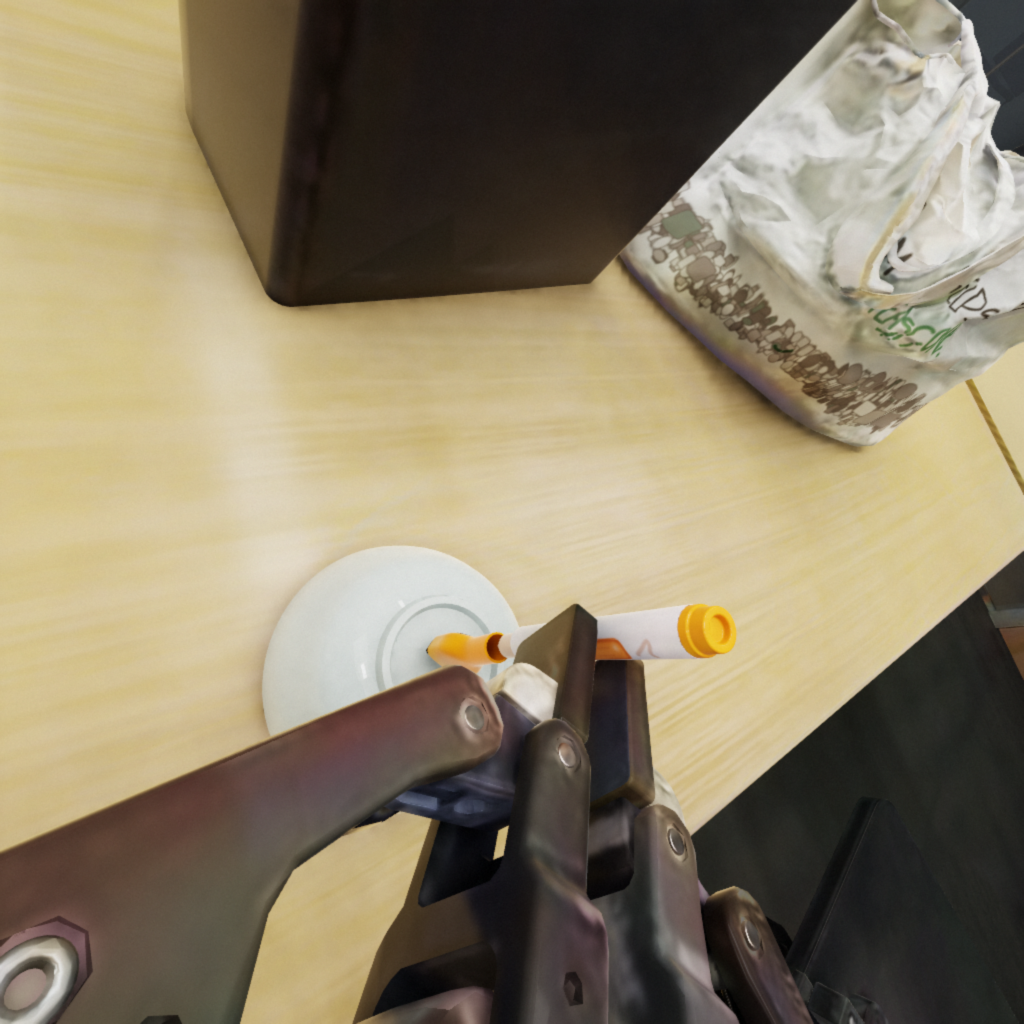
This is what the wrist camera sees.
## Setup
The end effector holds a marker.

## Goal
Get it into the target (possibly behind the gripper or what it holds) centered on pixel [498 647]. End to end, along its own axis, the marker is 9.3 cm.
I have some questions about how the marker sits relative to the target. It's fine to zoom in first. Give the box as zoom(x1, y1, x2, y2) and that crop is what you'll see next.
zoom(450, 590, 550, 690)
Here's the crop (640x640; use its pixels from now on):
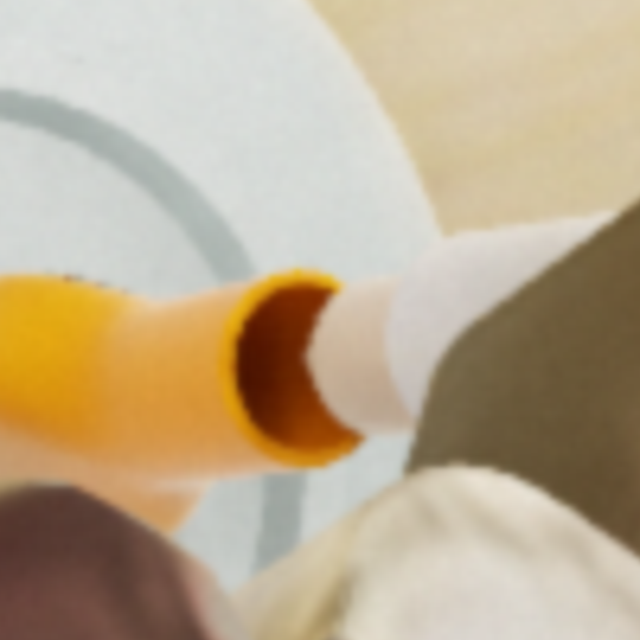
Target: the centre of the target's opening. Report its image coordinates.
[307, 367]
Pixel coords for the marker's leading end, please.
[317, 360]
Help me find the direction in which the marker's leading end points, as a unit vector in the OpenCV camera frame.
[-0.46, 0.25, 0.85]
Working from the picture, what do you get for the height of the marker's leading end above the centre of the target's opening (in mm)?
1.4
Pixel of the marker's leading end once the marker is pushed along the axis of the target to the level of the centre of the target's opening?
[305, 362]
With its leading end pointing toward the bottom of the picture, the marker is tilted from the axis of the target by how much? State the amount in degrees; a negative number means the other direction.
-3
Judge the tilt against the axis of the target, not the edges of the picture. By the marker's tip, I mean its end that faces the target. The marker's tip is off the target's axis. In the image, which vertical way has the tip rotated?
Up
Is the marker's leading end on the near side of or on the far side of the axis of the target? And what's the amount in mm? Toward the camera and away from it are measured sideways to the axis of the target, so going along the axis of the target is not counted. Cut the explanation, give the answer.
0.1 mm to the near side
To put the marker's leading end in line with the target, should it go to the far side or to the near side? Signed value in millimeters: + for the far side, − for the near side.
0.1
